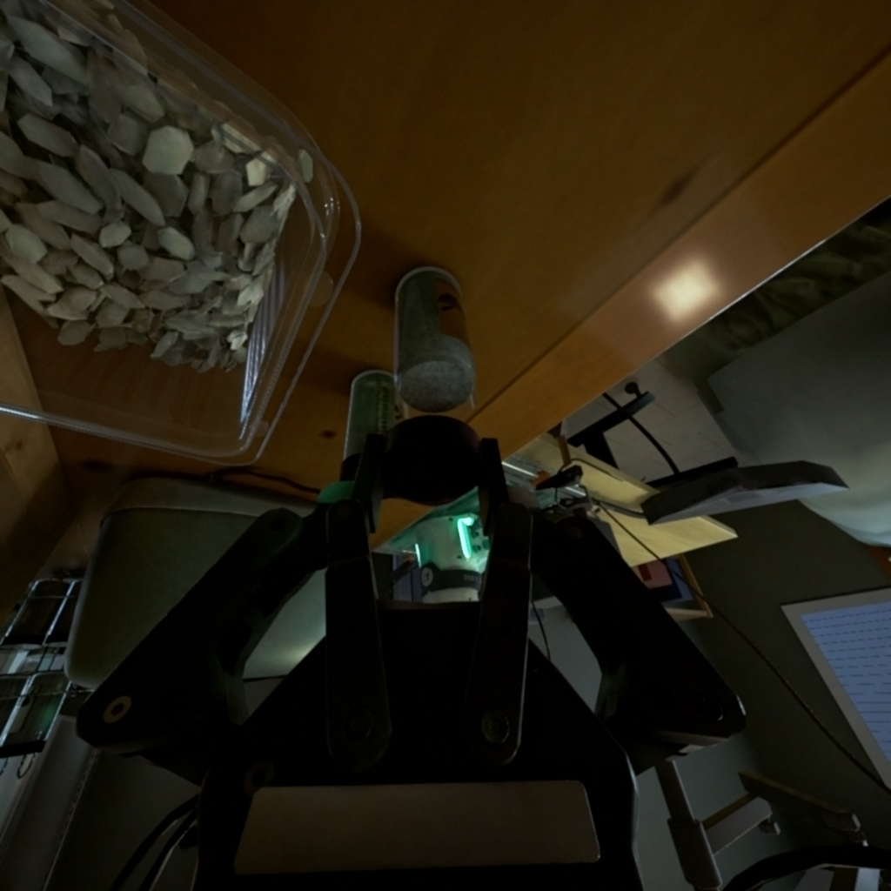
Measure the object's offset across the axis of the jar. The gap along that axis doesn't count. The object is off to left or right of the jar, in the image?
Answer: Left
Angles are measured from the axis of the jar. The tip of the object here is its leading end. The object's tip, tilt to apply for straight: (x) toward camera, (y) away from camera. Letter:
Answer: x
